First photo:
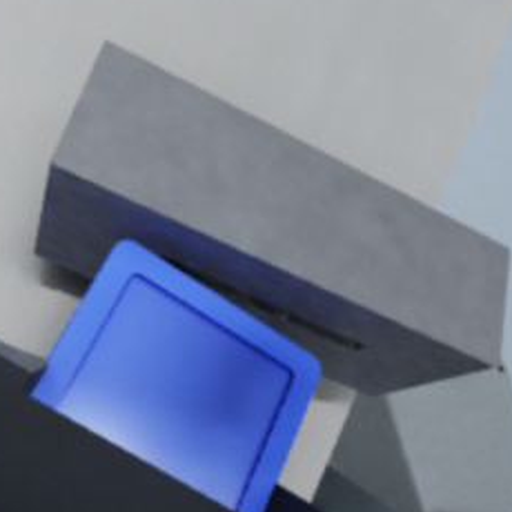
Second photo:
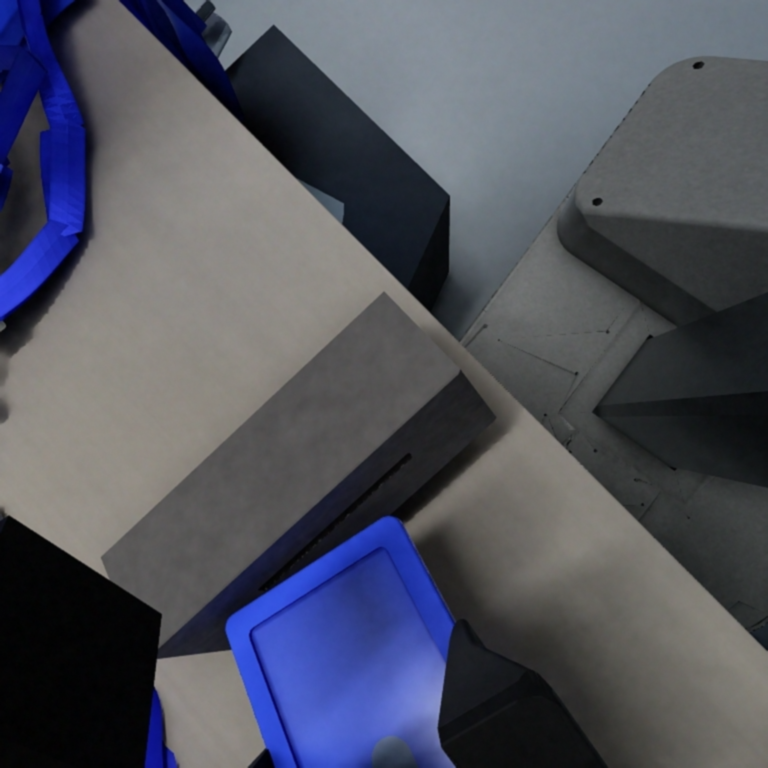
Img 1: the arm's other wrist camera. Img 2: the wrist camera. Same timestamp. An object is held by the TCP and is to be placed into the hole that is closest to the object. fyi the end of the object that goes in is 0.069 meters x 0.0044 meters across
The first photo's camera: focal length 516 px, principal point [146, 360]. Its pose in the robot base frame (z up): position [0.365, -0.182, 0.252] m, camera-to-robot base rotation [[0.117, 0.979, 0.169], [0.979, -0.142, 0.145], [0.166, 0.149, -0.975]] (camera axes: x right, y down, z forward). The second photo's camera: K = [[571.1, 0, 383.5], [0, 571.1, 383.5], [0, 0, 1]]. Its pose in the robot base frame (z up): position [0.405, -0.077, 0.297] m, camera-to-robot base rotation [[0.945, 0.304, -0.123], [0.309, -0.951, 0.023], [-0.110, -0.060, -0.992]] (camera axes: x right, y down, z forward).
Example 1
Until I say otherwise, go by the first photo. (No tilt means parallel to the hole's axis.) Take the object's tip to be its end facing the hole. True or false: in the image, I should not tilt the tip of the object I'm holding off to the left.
False
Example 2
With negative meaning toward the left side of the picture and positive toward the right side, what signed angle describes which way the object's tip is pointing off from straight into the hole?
+9°
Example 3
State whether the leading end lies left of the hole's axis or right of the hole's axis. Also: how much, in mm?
10.9 mm left
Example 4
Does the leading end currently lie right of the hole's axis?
no
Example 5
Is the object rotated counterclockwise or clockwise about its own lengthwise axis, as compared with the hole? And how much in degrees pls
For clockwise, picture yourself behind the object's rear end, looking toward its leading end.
1° clockwise
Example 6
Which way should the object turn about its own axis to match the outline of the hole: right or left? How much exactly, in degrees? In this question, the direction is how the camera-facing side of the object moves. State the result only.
1° left
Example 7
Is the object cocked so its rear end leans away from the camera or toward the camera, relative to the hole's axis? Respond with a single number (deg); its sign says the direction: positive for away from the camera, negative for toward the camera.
-1
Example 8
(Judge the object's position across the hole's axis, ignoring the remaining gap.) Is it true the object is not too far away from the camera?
Yes
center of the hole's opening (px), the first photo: [263, 305]
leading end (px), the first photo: [225, 302]
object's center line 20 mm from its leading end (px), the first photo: [195, 362]
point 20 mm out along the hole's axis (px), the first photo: [247, 365]
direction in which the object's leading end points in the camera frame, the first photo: [0.44, -0.84, 0.30]
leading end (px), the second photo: [308, 566]
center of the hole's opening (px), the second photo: [335, 523]
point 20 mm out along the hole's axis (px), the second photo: [367, 571]
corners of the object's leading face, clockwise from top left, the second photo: [223, 619], [389, 512], [394, 513], [231, 618]
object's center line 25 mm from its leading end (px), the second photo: [340, 641]
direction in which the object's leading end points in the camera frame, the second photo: [-0.46, -0.77, 0.45]
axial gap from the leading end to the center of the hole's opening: 7.4 mm
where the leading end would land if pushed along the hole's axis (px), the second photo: [296, 548]
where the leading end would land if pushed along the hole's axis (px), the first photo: [231, 280]
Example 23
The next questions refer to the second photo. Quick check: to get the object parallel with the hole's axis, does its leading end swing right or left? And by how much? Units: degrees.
8° left
